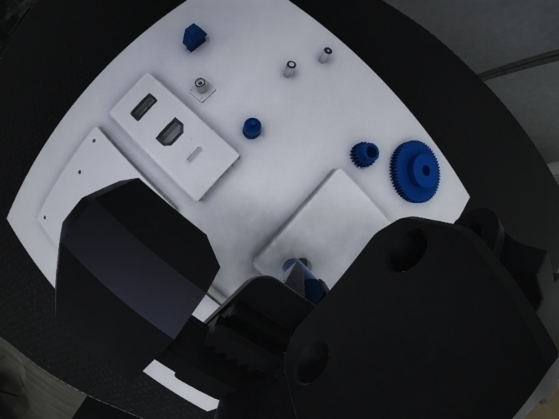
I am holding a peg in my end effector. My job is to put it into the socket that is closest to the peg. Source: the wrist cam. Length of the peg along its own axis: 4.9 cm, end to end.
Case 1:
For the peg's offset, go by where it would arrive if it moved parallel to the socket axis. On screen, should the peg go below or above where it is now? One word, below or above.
below
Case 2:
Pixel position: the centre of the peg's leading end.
[292, 268]
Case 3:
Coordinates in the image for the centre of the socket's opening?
[301, 268]
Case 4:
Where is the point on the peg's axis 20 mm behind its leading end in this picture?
[298, 276]
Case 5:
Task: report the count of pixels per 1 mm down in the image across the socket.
1.2
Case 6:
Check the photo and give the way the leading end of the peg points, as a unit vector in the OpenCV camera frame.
[-0.15, -0.05, 0.99]
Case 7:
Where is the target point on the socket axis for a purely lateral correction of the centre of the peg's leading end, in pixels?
[305, 272]
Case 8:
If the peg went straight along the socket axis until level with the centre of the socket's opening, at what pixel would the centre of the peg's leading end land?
[289, 264]
